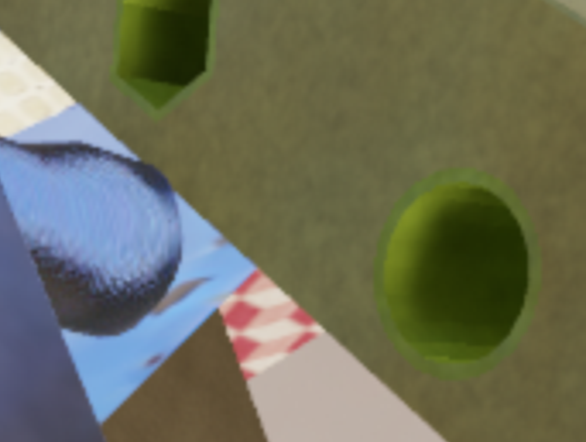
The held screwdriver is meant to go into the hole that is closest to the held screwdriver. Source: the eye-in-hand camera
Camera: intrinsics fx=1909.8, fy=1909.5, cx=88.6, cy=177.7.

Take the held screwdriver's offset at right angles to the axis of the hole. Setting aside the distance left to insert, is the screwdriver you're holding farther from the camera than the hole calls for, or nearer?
Farther

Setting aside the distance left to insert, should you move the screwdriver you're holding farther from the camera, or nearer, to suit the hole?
Nearer

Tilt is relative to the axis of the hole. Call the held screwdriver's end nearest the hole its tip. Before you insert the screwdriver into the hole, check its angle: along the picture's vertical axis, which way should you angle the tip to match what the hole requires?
Up

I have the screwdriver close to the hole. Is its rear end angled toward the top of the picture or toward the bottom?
Top

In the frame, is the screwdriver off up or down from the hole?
down

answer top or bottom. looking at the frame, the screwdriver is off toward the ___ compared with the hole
bottom

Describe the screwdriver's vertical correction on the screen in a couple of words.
Move it up
